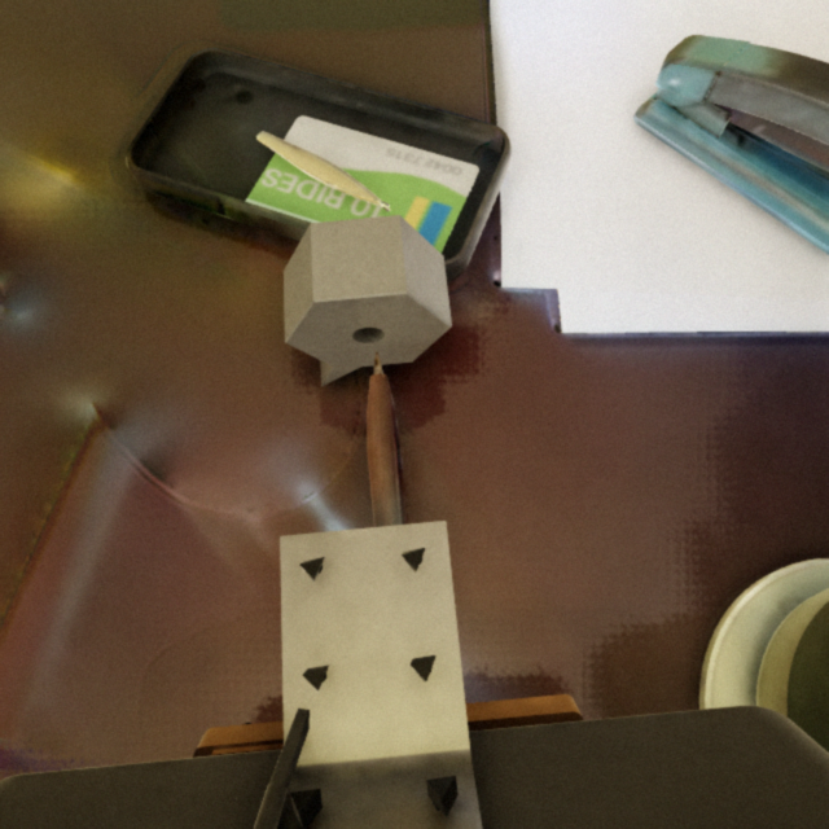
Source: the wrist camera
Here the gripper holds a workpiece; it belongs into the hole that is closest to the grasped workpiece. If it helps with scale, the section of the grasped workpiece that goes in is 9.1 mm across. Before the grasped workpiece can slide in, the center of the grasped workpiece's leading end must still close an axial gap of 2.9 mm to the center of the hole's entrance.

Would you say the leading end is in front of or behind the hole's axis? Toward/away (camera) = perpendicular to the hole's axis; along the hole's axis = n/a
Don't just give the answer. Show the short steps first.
Leading end at (376, 352), hole at (368, 335)
Gap along the axis ≈ 2.9 mm
Pushed straight in, it lands at (376, 344)
Its miss has a component of 9.2 px away from the viewer
Scale that way ≈ 1.46 px/mm
Offset = 9.2 / 1.46 = 6.3 mm
Answer: behind
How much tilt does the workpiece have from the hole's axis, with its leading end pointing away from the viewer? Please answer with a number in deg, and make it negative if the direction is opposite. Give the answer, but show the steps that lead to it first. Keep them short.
Leading end at (376, 352)
30 mm back along its center line: (383, 442)
If it were straight, that would be at (383, 440)
The difference has a component of 2.4 px away from the viewer
At about 1.03 px/mm, that's 2.4 / 1.03 = 2.3 mm
Its tail end leans asin(2.3 / 30) = 4° that way, so its leading end points toward the viewer
Answer: -4
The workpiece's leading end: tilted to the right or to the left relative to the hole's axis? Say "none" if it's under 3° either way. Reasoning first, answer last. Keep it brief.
Leading end at (376, 352)
30 mm back along its center line: (383, 442)
If it were straight, that would be at (383, 440)
The difference has a component of 0.7 px to the right
At about 3.25 px/mm, that's 0.7 / 3.25 = 0.2 mm
Its tail end leans asin(0.2 / 30) = 0° that way
Answer: none
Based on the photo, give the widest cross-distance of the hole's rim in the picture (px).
32
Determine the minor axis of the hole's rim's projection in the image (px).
15
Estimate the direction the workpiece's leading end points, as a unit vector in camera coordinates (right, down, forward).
[-0.09, -0.96, 0.28]
